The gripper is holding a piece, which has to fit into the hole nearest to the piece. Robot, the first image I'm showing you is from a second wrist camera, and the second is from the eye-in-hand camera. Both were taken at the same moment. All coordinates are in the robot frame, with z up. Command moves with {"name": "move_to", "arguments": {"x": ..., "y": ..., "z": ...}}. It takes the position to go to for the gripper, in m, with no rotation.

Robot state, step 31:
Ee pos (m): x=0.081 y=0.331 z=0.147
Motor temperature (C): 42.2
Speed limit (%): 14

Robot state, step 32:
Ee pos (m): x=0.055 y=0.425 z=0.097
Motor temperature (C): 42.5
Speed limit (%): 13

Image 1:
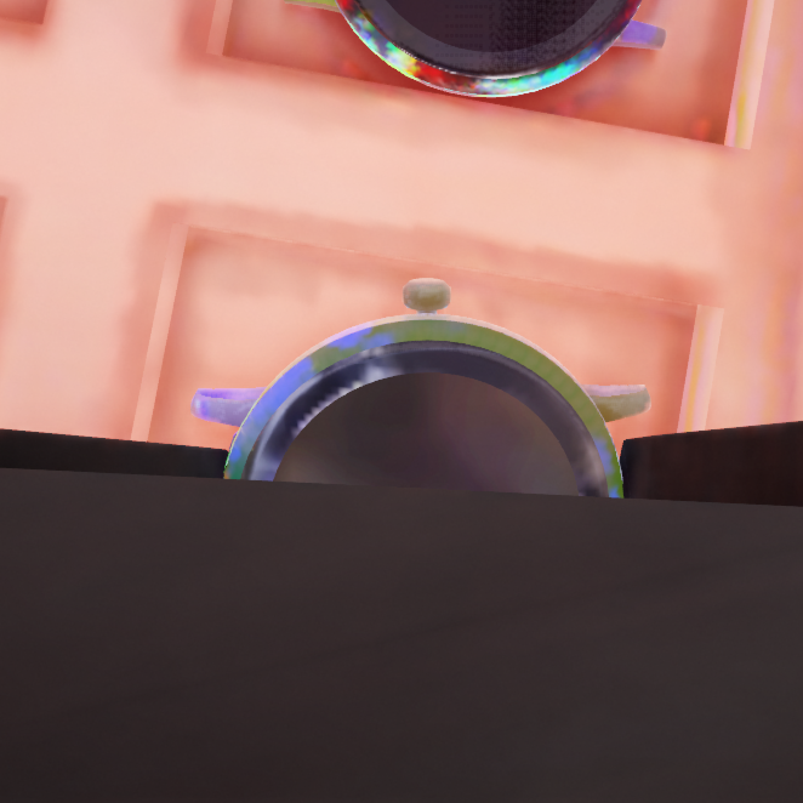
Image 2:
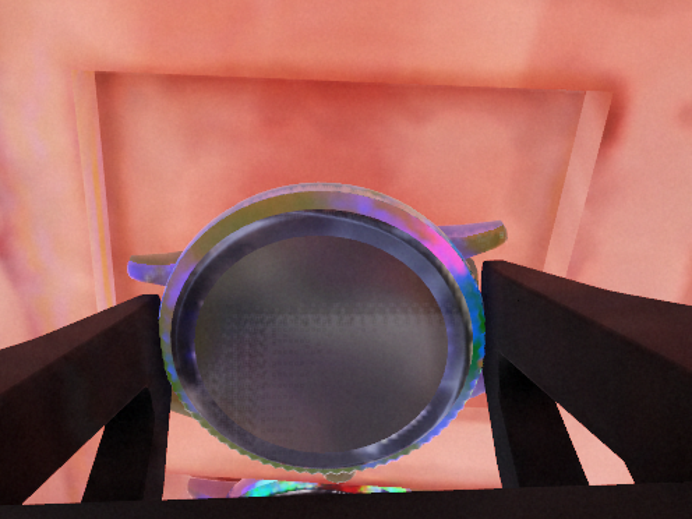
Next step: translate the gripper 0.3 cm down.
{"name": "move_to", "arguments": {"x": 0.055, "y": 0.425, "z": 0.094}}
